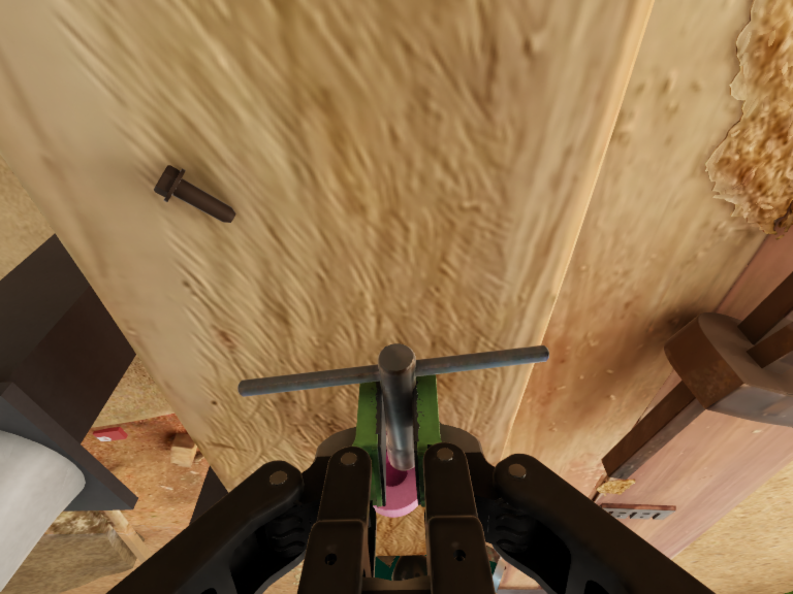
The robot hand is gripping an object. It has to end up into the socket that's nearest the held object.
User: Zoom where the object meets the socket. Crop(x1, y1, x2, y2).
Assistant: crop(350, 350, 490, 490)
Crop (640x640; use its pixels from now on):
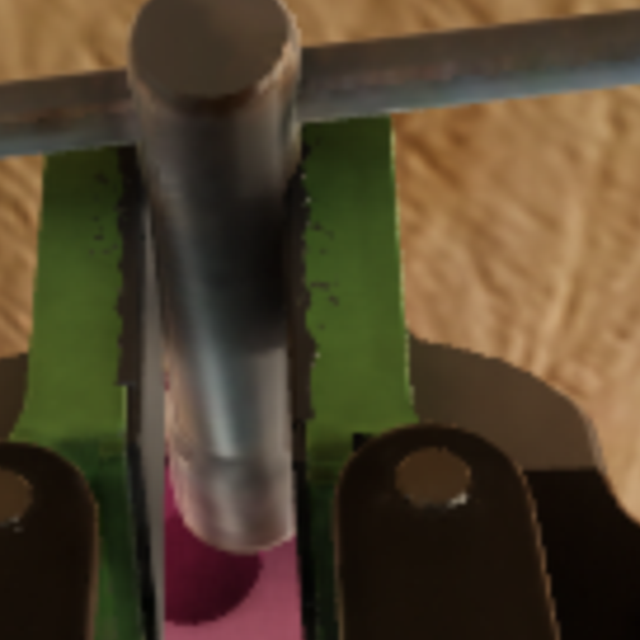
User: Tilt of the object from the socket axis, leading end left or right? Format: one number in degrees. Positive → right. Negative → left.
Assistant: 1
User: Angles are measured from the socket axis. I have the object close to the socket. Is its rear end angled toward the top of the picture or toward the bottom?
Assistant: Top
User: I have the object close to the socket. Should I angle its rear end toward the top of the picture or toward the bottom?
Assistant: Bottom
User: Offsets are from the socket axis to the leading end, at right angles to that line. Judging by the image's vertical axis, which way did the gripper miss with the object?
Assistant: Up
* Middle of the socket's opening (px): [189, 542]
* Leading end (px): [244, 485]
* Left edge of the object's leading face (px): [173, 486]
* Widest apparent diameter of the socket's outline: 162 px
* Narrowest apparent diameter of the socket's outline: 151 px
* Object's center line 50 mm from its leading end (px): [225, 227]
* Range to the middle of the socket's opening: 20.6 cm
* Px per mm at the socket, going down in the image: 10.4
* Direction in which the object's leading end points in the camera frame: [0.05, 0.71, 0.71]
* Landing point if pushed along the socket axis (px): [245, 492]
